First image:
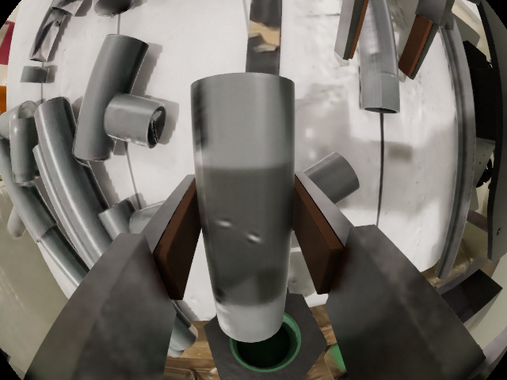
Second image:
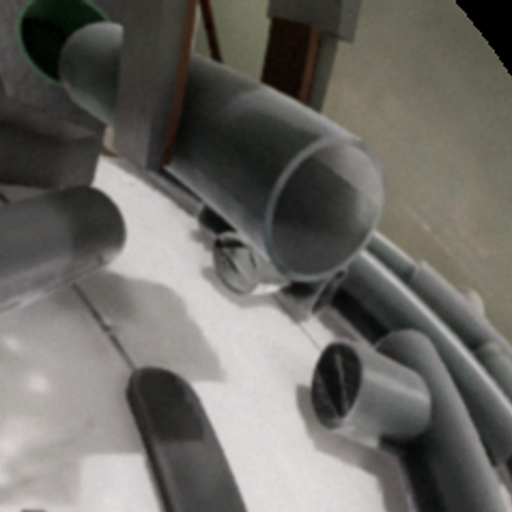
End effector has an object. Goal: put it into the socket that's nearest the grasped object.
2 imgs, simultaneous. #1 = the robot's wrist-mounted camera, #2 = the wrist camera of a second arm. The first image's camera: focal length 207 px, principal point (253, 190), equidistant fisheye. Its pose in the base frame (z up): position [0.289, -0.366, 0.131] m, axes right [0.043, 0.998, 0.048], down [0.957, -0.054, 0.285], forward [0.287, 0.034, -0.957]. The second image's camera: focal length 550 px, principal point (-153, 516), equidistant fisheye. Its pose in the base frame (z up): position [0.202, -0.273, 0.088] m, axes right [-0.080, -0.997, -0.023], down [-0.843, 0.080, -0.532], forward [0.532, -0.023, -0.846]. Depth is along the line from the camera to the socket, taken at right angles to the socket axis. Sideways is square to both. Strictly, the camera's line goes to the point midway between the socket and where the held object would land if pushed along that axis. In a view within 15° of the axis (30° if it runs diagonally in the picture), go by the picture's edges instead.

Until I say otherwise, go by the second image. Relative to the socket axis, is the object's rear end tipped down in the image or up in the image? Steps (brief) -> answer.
Leading end at (106, 68)
50 mm back along its center line: (189, 113)
If it were straight, that would be at (198, 38)
The difference has a component of 68.0 px down in the image
At about 3.98 px/mm, that's 68.0 / 3.98 = 17.1 mm
Its rear end leans asin(17.1 / 50) = 20° that way, so its leading end points up in the image
Answer: Down

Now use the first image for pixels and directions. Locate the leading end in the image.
(250, 316)

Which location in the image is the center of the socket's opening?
(265, 339)

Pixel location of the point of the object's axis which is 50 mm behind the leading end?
(247, 235)

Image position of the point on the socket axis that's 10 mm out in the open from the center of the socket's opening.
(266, 337)

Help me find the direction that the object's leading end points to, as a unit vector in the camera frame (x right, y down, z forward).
[0.02, 0.95, 0.31]

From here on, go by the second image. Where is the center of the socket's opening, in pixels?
(70, 39)

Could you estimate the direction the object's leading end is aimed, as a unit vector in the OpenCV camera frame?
[-0.06, -0.83, 0.55]

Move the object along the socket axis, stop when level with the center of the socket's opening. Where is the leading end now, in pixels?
(91, 74)

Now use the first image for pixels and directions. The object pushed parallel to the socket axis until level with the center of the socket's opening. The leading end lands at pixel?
(250, 320)

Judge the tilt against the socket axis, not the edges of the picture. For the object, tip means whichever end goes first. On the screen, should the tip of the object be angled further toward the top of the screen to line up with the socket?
Yes

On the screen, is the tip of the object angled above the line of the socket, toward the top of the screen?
No

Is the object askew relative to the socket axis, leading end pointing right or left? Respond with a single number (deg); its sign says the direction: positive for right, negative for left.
1

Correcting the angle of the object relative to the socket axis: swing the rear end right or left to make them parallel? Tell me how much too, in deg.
Right, 1 degree

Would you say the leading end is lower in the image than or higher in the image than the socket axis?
Higher

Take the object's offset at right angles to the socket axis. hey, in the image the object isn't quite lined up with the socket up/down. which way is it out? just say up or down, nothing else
up
